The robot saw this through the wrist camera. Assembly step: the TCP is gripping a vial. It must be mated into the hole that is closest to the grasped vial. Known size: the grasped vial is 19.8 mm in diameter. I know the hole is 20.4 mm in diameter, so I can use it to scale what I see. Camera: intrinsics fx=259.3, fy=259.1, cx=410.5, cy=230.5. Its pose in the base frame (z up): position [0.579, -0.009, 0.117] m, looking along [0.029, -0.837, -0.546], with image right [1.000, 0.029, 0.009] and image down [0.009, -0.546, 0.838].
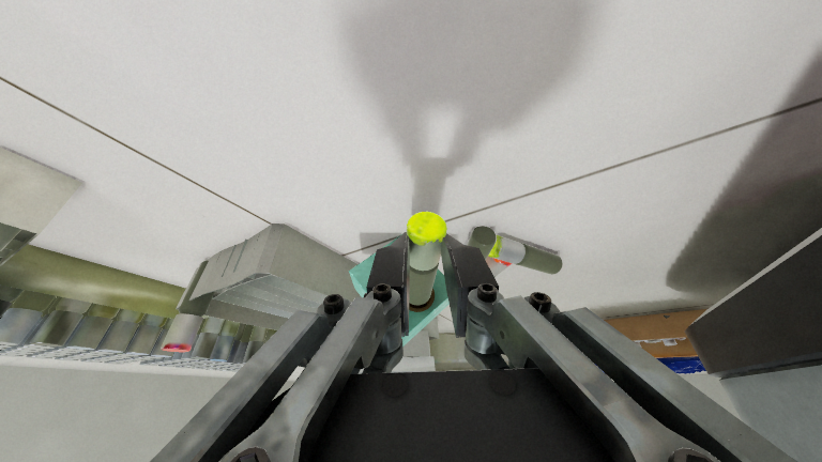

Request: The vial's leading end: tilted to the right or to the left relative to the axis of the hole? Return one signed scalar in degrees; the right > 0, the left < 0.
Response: +1
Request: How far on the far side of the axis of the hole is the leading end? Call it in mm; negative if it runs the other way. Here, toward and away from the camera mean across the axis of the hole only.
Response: +0.3
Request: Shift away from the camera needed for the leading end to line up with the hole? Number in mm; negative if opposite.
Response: -0.3
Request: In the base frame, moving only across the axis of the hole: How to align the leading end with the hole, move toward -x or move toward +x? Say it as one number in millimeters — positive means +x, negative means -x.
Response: +0.3
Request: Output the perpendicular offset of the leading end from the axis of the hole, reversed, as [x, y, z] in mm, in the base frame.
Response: [0.3, 0.0, 0.4]
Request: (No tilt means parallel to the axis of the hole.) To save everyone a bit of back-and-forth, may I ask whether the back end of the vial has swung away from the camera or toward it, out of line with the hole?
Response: Away
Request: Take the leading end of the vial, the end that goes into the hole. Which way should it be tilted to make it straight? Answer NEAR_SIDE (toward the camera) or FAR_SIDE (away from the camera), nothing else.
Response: FAR_SIDE
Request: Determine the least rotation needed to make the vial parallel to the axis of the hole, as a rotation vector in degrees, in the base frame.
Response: [4, 0, 0]
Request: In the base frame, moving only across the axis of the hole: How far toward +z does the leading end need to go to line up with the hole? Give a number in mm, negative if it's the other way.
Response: +0.4
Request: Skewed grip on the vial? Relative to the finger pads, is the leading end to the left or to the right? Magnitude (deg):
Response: 4° left
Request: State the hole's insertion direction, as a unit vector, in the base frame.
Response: [-0.02, -1.00, 0.00]
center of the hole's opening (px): (417, 294)
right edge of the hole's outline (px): (431, 297)
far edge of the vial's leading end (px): (419, 281)
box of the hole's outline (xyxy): [403, 281, 431, 308]
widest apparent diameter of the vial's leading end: 27 px
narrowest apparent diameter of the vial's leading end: 25 px
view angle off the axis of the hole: 20°
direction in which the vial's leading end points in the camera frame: [-0.04, 0.61, 0.79]
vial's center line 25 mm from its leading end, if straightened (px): (419, 279)
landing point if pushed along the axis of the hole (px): (416, 293)
